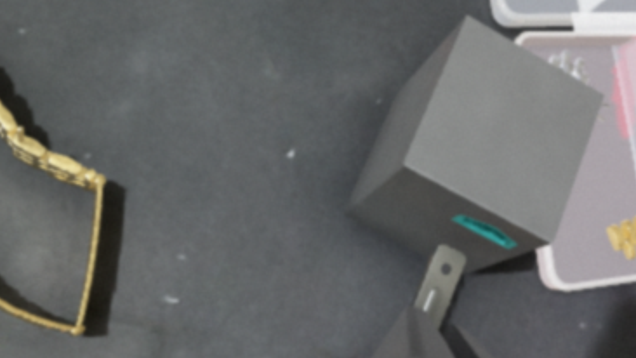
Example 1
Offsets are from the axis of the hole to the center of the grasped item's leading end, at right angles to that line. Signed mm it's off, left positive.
4.8 mm

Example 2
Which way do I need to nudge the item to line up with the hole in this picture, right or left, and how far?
Right, 4.8 mm

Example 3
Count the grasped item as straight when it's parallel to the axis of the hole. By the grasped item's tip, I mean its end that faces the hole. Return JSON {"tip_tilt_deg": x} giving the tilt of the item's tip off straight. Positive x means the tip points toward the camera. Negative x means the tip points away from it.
{"tip_tilt_deg": 8}

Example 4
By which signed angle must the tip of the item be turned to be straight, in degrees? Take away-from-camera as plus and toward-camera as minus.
+8°

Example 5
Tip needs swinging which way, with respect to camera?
Away from the camera.
